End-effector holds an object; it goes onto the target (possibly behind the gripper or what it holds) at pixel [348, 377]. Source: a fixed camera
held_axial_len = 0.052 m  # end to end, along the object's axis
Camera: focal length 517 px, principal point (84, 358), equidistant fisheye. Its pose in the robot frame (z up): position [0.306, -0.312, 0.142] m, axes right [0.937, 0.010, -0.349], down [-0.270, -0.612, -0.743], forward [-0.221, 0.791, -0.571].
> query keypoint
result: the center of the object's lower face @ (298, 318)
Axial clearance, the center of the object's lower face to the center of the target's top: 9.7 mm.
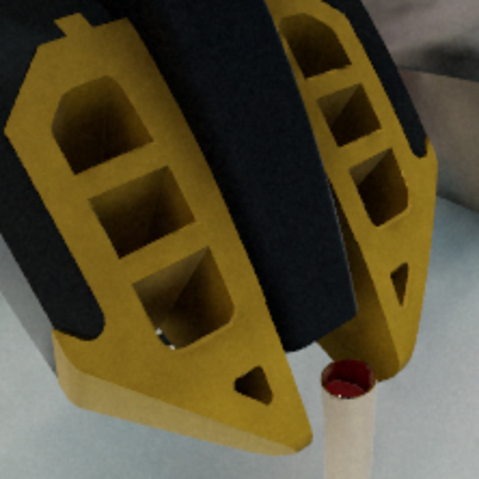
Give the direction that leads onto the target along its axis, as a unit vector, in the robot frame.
[0.00, 0.00, -1.00]

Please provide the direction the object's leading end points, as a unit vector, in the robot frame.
[0.06, -0.18, -0.98]

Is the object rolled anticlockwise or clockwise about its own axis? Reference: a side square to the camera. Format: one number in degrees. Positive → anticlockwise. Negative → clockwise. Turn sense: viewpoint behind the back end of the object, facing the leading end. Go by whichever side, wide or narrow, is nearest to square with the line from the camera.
31

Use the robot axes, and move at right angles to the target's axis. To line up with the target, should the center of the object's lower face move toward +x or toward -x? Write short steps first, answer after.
Move to the right ≈ 7.1 mm, along [0.95, -0.30, 0.00]
Move away from the viewer ≈ -3.2 mm, along [0.30, 0.95, 0.00]
x: 7.1 × 0.95 + -3.2 × 0.3 = 5.8 mm
So: +x

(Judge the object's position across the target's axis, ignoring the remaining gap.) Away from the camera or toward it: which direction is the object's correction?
Toward the camera.

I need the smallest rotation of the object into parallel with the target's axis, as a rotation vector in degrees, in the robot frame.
[11, 4, 0]

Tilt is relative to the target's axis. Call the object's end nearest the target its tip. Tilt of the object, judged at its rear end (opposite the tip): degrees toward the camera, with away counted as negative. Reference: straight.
-9°

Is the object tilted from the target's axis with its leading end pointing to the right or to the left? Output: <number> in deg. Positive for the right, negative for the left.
6

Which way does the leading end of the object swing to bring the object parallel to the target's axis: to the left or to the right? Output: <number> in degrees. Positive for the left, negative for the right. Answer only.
6

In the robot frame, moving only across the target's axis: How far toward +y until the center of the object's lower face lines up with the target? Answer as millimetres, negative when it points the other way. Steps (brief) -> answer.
Move to the right ≈ 7.1 mm, along [0.95, -0.30, 0.00]
Move away from the viewer ≈ -3.2 mm, along [0.30, 0.95, 0.00]
y: 7.1 × -0.3 + -3.2 × 0.95 = -5.2 mm
So: -5.2
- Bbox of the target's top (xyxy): [320, 357, 376, 398]
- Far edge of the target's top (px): (346, 357)
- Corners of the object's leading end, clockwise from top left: (234, 327), (305, 287), (365, 310), (288, 357)
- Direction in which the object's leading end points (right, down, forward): [0.40, 0.82, 0.40]
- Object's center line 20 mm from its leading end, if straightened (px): (278, 196)
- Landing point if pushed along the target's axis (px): (303, 366)
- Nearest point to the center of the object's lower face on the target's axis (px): (346, 328)
